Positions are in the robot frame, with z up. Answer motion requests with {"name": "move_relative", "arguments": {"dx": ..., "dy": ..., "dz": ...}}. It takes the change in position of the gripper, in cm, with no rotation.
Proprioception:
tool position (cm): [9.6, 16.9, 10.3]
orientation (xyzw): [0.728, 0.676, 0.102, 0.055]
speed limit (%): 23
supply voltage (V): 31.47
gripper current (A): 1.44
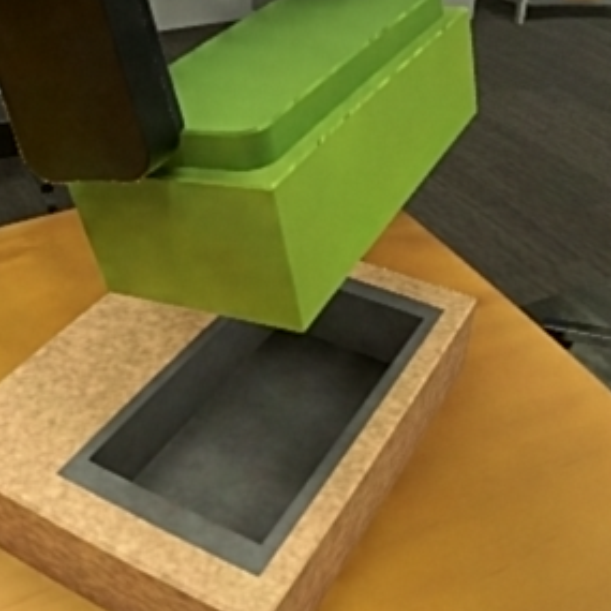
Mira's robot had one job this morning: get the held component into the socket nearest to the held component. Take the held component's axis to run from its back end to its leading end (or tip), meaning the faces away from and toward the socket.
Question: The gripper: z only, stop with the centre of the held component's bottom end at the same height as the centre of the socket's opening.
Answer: {"name": "move_relative", "arguments": {"dx": 0.0, "dy": 0.0, "dz": -3.9}}
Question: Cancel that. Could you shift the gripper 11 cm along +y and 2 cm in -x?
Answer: {"name": "move_relative", "arguments": {"dx": -2.0, "dy": 11.0, "dz": 0.0}}
